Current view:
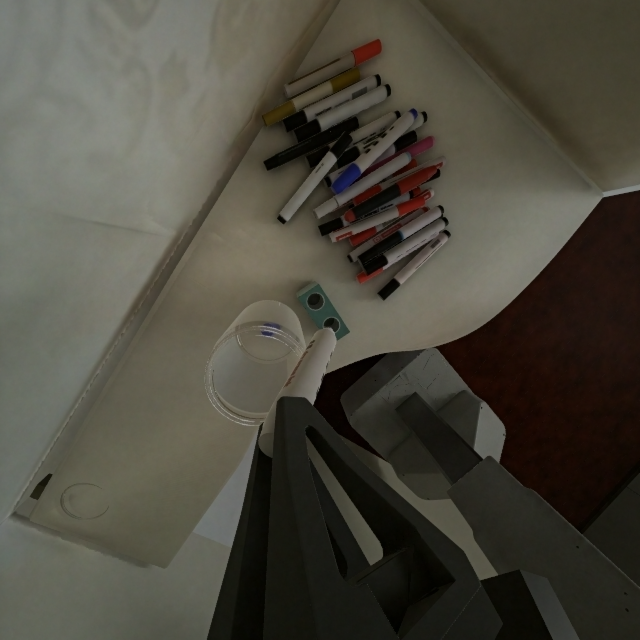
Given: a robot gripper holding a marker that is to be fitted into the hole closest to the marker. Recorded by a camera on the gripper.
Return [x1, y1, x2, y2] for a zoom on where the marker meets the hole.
[270, 270, 380, 380]
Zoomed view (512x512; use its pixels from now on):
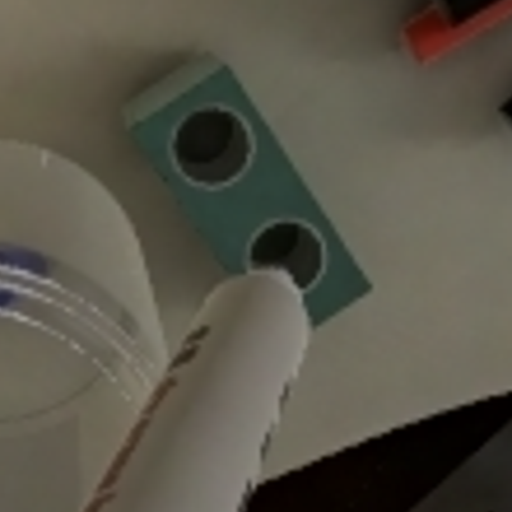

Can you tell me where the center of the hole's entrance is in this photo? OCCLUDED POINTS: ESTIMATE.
(212, 146)

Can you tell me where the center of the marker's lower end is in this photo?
(281, 270)

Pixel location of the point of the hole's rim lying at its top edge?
(211, 108)

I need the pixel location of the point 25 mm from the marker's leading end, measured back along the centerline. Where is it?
(253, 328)

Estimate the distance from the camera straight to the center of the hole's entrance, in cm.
35.8 cm

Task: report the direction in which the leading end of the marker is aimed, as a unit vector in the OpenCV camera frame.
[0.21, -0.33, 0.92]

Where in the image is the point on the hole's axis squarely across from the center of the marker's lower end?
(303, 266)

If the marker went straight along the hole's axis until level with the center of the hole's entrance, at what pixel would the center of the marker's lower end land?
(198, 149)

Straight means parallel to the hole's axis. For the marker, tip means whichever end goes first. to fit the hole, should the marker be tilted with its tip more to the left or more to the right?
left

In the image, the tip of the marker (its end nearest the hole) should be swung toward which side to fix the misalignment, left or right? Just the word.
left

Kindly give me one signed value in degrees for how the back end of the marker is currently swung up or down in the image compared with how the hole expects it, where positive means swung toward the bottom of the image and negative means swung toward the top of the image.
+7.2°

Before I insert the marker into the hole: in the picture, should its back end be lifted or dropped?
Lifted

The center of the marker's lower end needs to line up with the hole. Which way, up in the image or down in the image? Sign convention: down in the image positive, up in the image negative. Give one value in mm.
-1
